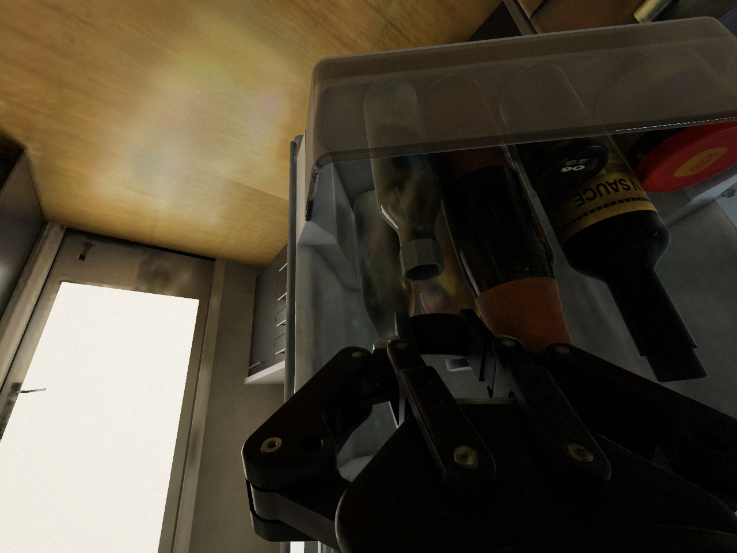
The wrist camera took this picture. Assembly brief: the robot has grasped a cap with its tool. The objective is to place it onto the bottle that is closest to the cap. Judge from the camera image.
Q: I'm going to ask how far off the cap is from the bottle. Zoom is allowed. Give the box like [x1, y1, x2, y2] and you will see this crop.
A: [360, 240, 510, 390]
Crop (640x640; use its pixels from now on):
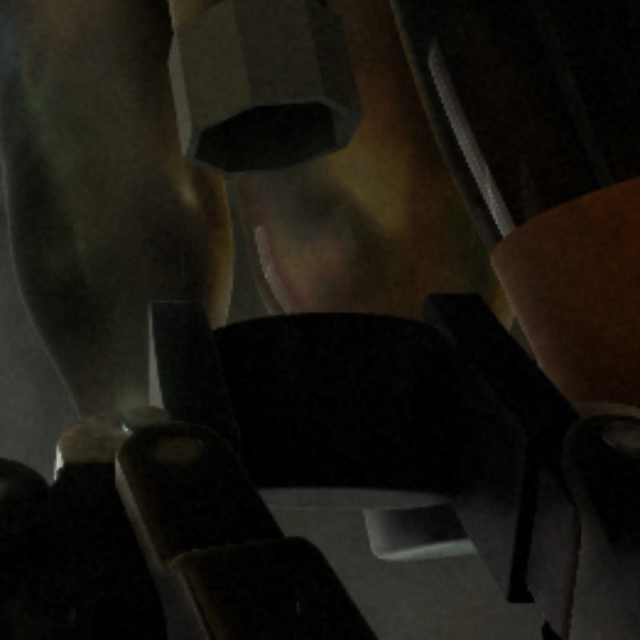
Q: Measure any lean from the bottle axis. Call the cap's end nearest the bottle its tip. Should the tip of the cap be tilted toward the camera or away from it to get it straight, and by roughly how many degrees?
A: Away from the camera, 3°
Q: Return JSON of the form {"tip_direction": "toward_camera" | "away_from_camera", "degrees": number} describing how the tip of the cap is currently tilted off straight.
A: {"tip_direction": "toward_camera", "degrees": 3}
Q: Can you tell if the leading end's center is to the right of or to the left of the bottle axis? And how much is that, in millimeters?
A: 2 mm right
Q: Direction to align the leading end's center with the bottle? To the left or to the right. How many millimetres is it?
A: 2 mm left
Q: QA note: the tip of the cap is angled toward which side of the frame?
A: Right
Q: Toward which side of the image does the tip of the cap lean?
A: Right
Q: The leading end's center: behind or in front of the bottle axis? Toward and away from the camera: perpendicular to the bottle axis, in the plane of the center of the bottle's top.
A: In front
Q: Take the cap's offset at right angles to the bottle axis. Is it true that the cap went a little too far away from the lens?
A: No
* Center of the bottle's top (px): (270, 140)
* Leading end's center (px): (324, 338)
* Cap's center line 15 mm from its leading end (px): (329, 458)
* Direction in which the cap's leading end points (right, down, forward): [0.03, -0.94, 0.34]
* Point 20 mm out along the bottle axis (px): (298, 274)
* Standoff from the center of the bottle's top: 30 mm
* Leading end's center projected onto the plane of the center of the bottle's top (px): (280, 127)
